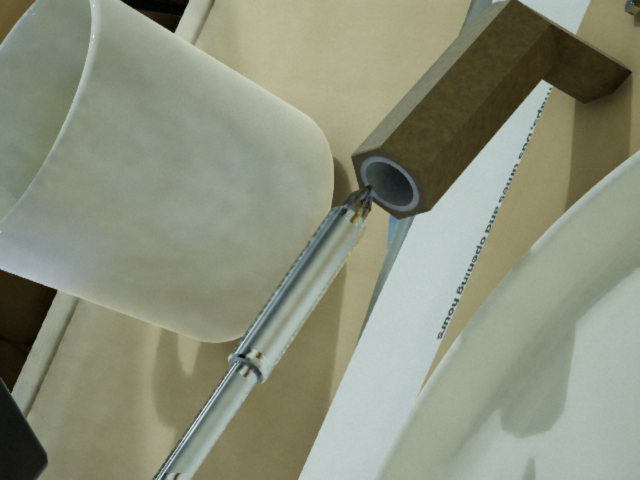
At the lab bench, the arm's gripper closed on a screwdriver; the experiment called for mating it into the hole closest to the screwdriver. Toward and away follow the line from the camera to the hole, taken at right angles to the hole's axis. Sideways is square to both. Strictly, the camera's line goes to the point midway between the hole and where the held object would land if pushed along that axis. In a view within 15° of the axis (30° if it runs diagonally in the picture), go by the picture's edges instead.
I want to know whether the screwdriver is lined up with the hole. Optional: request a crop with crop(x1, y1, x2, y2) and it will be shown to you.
crop(270, 100, 460, 290)
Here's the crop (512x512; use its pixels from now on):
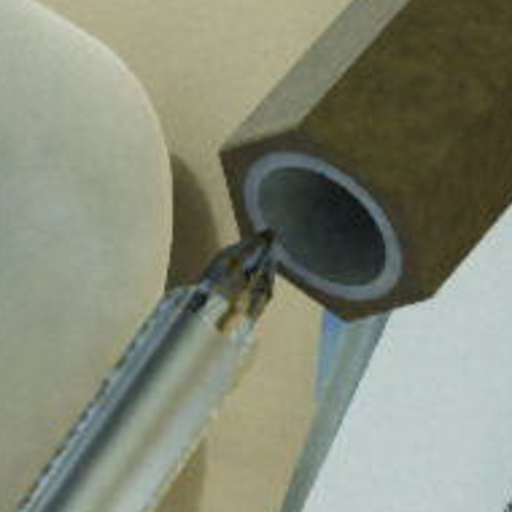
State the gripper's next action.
Tilt the screwdriver's tail end 6° left, pivoting on its leading end. Shift the screwdriver 2.7 mm right and 2.5 mm to the far side. Then push it straight in.
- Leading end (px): (273, 233)
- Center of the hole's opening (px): (321, 226)
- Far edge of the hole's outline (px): (292, 259)
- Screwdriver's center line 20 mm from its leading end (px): (160, 398)
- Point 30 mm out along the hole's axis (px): (126, 449)
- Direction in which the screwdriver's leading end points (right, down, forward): [0.47, -0.69, 0.55]
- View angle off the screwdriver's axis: 55°
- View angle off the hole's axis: 54°
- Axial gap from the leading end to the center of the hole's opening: 5.6 mm
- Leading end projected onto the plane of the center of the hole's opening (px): (309, 192)
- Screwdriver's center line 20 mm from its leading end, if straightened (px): (141, 382)
